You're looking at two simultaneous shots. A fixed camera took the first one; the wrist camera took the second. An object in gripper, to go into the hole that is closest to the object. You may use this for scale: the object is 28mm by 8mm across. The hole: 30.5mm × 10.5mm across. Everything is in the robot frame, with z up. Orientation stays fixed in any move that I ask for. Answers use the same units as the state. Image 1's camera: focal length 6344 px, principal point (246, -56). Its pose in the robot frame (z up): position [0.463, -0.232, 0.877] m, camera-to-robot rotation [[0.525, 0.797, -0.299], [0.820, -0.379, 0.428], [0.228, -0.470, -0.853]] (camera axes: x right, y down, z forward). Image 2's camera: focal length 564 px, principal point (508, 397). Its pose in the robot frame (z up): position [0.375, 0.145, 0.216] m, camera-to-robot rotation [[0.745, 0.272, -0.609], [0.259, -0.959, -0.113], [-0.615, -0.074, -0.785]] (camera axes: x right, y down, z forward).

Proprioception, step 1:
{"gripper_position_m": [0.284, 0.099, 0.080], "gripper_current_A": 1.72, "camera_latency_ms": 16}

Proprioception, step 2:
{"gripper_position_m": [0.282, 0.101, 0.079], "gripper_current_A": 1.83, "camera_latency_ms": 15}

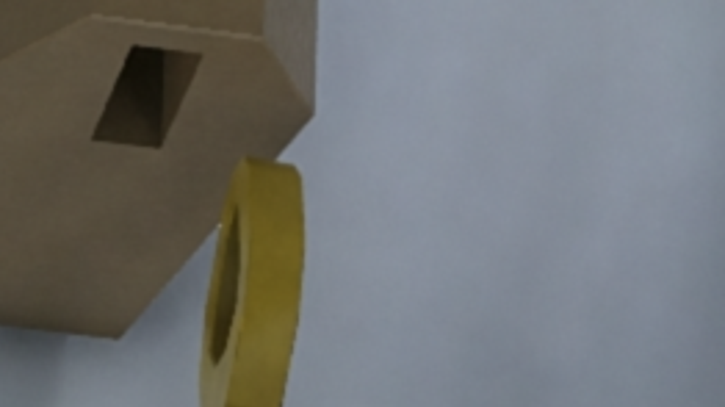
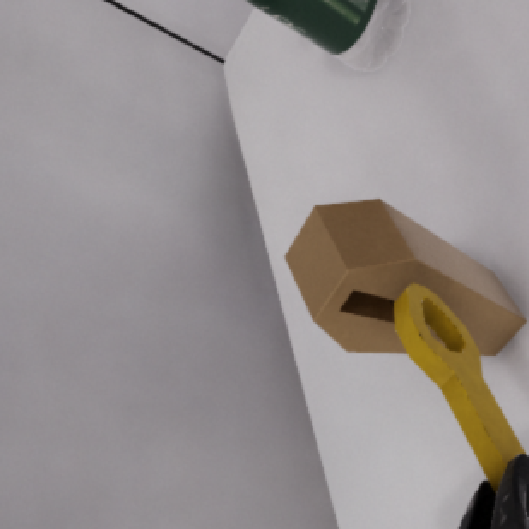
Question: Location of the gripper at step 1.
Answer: [0.284, 0.099, 0.080]

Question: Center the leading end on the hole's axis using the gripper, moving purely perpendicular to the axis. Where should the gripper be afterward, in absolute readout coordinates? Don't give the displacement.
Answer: [0.272, 0.087, 0.077]

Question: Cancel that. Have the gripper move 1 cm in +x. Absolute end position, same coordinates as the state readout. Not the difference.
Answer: [0.292, 0.101, 0.079]
